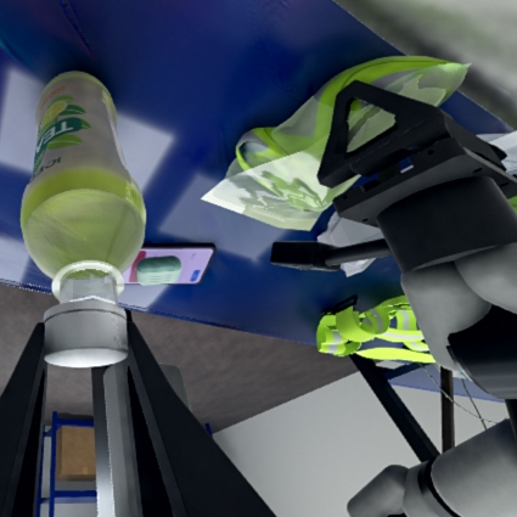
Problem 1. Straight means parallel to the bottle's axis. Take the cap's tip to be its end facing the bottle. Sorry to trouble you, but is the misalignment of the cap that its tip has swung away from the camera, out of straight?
No

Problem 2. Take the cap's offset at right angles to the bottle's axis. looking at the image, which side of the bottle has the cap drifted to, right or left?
left

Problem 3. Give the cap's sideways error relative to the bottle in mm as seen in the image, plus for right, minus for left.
-1.9 mm

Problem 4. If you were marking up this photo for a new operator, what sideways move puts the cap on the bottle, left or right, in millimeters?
Right, 1.9 mm

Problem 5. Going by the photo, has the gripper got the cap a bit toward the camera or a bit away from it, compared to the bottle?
A bit toward the camera, 6.9 mm.

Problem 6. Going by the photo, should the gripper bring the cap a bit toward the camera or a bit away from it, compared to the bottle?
A bit away from the camera, 6.9 mm.

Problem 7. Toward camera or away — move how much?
6.9 mm away from the camera.
